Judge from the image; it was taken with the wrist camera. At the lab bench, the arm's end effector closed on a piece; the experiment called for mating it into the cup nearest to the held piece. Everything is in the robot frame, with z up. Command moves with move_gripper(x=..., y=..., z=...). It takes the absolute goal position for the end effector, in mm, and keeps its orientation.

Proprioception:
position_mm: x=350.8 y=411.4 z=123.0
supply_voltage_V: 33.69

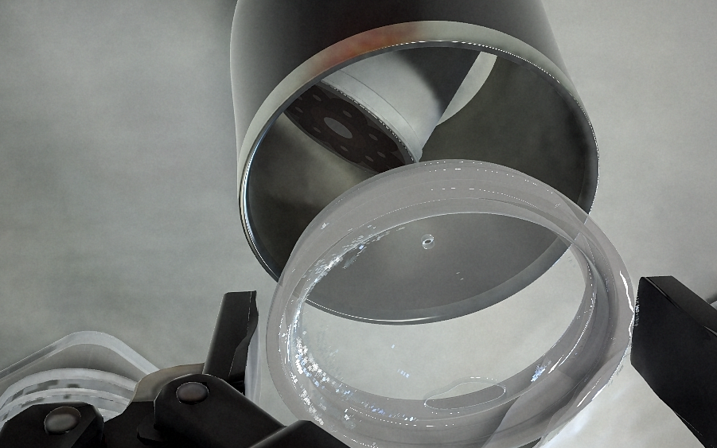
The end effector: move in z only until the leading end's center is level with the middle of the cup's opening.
move_gripper(x=350.8, y=411.4, z=117.2)
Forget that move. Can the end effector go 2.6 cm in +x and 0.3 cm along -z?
move_gripper(x=376.8, y=411.4, z=120.0)
